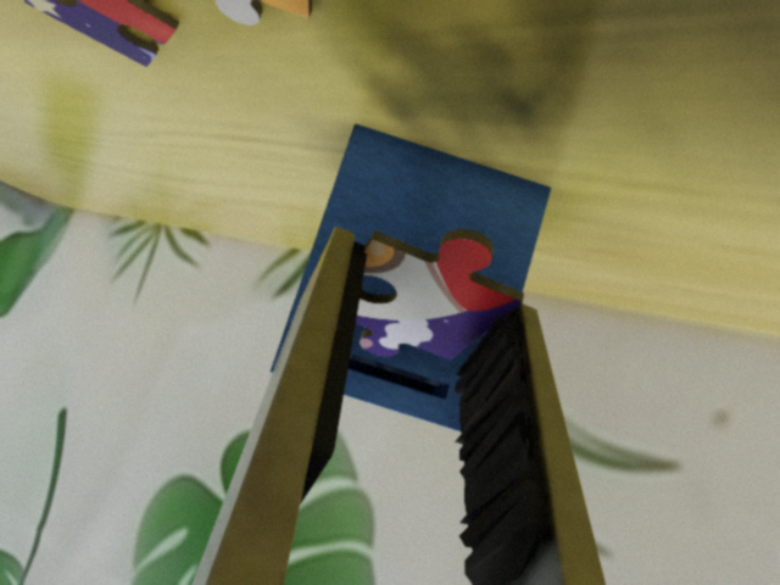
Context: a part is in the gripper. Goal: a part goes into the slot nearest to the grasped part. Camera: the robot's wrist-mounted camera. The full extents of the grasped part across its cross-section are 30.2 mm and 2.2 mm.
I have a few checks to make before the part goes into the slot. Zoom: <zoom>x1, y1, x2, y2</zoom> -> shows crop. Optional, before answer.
<zoom>220, 220, 540, 540</zoom>
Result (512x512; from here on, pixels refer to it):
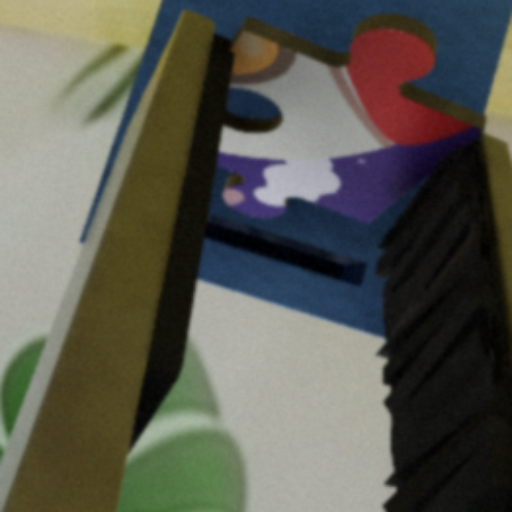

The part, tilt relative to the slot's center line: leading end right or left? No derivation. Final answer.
left

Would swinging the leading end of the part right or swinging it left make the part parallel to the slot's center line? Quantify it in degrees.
right, 17 deg

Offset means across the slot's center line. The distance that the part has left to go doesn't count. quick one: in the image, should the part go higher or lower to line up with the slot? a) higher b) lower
b

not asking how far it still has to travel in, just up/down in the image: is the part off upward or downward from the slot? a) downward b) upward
b

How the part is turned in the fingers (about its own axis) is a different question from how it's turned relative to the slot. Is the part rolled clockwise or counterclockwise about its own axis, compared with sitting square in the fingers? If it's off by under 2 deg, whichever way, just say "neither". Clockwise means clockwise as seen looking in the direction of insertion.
neither

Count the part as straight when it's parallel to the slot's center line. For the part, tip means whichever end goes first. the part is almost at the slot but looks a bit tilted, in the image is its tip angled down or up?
its tip is angled down.

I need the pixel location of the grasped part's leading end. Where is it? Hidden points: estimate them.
(244,207)

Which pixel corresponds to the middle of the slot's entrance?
(267,244)

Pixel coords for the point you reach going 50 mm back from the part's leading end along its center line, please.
(408,32)

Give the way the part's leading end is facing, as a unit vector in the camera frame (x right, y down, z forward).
[-0.36, 0.44, 0.82]

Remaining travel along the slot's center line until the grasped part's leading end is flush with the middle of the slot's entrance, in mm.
Unclear when looking along the axis: about 4 to 21 mm. A side view would settle it.

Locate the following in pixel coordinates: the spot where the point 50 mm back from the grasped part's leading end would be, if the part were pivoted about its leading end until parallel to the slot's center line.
(270,173)

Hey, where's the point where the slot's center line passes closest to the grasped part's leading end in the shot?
(274,242)

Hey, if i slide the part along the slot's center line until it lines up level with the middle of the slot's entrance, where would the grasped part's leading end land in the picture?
(240,212)

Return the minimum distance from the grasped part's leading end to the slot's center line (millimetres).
7 mm
